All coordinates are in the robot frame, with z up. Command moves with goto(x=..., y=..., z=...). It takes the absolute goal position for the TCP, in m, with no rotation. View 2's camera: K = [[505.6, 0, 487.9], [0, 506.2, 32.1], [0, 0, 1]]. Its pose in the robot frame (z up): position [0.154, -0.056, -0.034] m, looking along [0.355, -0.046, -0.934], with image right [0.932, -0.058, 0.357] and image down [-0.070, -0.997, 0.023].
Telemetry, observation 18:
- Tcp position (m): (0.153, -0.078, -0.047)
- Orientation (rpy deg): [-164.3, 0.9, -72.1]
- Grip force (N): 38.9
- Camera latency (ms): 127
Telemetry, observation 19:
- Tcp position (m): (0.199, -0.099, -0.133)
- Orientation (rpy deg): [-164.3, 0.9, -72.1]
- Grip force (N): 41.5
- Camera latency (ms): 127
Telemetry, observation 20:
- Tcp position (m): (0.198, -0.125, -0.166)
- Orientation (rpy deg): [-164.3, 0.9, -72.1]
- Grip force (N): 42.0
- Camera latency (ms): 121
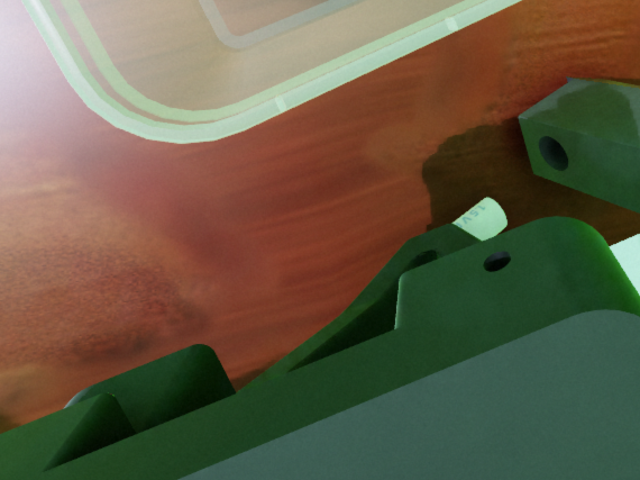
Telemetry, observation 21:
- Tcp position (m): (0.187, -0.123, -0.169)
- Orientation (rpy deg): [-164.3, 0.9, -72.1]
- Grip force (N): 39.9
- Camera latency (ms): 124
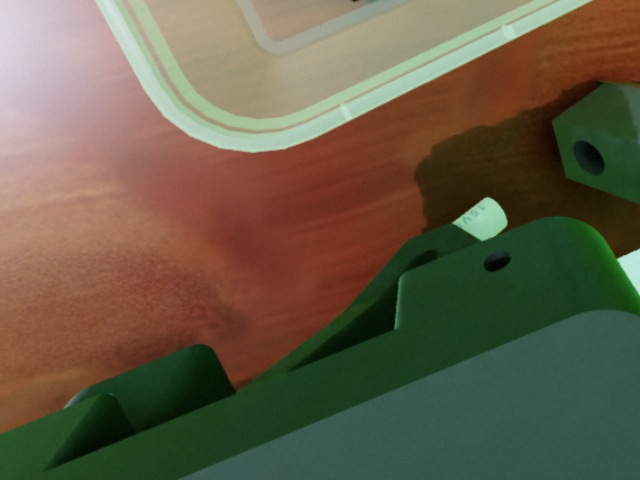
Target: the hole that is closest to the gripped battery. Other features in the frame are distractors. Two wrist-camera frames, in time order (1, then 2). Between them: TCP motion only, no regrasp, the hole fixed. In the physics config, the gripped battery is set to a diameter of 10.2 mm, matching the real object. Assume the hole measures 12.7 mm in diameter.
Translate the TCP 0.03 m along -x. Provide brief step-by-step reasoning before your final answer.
Now at (0.187, -0.123, -0.169)
Move by (-0.030, 0.000, 0.000)
x: 0.187 - 0.030 = 0.157
y: -0.123 + 0.000 = -0.123
z: -0.169 + 0.000 = -0.169
Answer: goto(x=0.157, y=-0.123, z=-0.169)
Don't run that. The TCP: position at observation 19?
(0.199, -0.099, -0.133)
